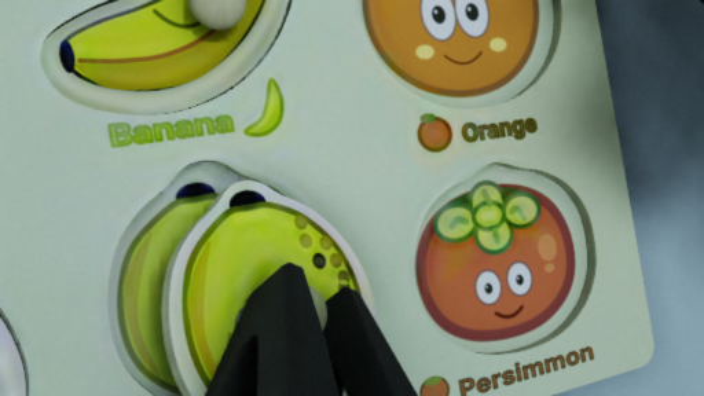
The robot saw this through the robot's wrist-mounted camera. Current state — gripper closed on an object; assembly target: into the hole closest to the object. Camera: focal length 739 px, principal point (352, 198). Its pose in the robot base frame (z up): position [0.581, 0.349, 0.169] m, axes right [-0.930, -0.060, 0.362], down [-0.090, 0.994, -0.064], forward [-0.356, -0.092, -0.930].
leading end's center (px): (272, 319)
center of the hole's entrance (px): (226, 294)
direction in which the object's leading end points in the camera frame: [-0.58, 0.28, 0.77]
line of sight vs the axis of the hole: 12°
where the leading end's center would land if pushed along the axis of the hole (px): (260, 315)
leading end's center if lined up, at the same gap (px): (237, 298)

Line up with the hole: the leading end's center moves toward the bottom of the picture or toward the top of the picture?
up

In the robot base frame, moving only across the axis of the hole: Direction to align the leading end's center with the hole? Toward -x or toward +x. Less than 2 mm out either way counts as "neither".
+x

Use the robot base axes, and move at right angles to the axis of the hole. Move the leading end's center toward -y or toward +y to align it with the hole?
-y

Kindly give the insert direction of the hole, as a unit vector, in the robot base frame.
[0.00, 0.00, -1.00]

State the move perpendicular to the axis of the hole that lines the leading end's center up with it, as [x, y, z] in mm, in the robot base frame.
[7.9, -4.1, 0.0]

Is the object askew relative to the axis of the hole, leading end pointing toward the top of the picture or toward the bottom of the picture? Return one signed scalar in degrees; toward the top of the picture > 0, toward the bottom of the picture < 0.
-13

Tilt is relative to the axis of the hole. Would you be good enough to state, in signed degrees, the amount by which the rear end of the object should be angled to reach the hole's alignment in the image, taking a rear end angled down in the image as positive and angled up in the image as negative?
+13°

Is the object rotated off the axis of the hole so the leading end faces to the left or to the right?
left

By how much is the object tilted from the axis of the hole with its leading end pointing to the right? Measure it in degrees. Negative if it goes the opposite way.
-15

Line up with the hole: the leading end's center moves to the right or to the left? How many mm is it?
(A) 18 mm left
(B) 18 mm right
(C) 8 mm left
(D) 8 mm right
C

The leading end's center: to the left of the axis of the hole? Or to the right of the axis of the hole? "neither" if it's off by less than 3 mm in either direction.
right
